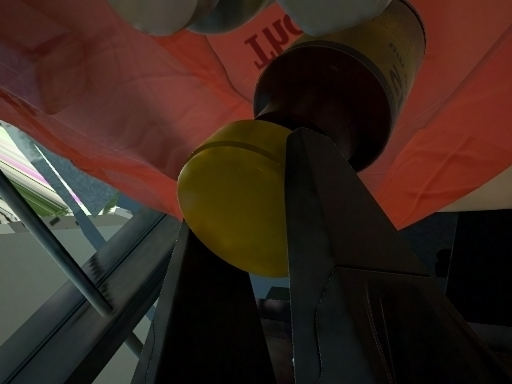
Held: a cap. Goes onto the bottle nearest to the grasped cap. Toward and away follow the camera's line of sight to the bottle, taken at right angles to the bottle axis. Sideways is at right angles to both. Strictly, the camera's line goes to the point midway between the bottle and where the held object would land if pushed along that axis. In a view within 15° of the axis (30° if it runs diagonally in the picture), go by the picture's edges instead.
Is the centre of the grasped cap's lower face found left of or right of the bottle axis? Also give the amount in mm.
right, 0.2 mm
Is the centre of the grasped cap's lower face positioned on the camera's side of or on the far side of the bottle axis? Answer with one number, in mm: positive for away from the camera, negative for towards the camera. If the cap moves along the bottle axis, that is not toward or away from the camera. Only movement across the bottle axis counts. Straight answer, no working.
-3.4
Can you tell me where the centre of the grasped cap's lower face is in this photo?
[268, 186]
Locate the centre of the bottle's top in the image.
[288, 158]
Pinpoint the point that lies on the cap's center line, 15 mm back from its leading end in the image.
[241, 223]
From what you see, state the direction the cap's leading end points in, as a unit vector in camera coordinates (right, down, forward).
[0.44, -0.60, 0.67]
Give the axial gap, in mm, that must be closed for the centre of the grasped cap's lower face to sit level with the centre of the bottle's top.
17.7 mm
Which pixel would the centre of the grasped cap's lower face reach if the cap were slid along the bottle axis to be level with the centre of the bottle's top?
[293, 152]
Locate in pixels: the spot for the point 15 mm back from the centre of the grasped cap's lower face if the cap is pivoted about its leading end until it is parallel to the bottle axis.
[241, 223]
